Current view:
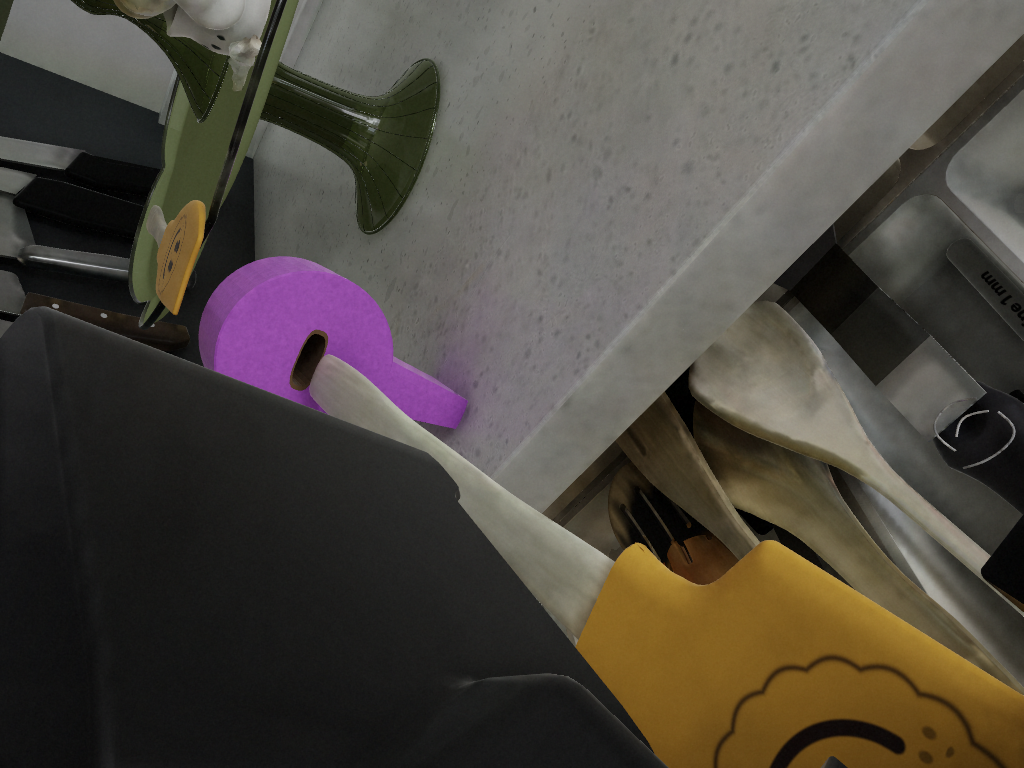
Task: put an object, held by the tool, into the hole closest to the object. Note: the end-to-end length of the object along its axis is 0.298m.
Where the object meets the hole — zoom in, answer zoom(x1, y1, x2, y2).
zoom(270, 290, 410, 430)
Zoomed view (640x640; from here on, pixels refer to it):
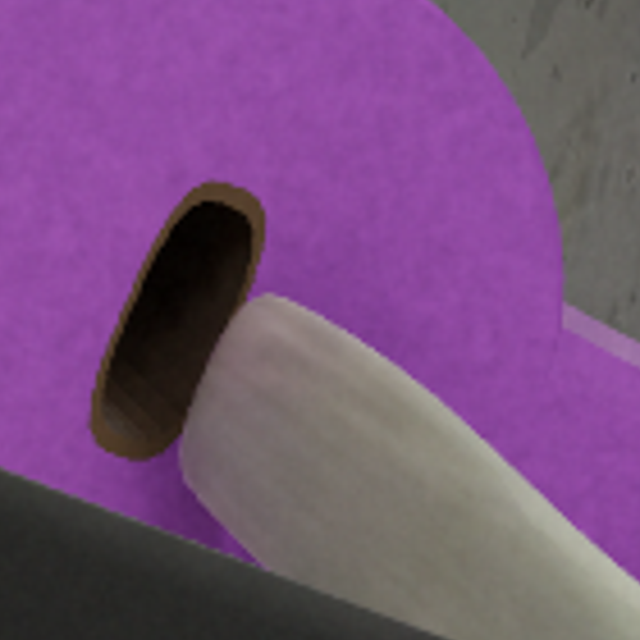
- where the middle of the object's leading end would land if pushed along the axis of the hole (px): (195, 351)
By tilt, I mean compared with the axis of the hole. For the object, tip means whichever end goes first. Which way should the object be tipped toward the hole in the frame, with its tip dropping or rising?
dropping
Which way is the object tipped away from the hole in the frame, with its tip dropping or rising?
rising
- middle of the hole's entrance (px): (177, 321)
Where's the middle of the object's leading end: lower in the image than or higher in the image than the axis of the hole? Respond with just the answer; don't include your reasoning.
lower
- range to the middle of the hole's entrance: 33.1 cm
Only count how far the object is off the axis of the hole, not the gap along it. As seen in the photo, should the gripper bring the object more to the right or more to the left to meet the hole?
It should bring it more to the left.
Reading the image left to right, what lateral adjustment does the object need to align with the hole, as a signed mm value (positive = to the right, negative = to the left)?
-1.4 mm
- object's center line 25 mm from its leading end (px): (325, 464)
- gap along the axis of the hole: 9.1 mm
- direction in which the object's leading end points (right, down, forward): [-0.53, -0.29, 0.80]
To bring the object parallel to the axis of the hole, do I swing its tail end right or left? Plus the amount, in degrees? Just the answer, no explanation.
4° left
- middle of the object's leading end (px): (223, 378)
